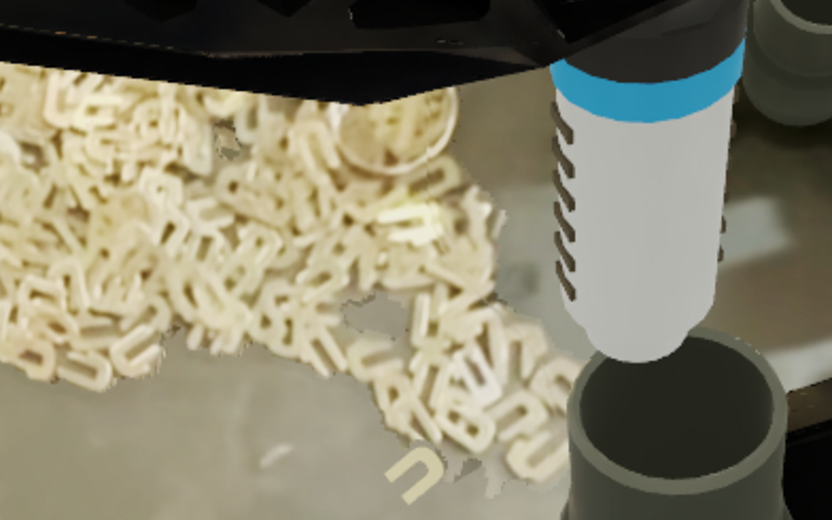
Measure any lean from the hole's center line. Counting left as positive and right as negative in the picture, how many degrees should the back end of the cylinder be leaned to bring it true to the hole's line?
3°
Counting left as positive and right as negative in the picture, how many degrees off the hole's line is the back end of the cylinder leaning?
-3°
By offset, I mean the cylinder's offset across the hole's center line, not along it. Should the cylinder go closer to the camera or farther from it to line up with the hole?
Closer
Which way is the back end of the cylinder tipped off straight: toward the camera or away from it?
The back end is tipped away from the camera.
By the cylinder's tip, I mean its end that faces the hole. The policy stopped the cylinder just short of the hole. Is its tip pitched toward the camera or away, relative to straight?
Its tip is pitched toward the camera.
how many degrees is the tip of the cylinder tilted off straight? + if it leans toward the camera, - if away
+2°
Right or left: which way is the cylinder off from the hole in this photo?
It's off to the left.
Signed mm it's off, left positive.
4 mm
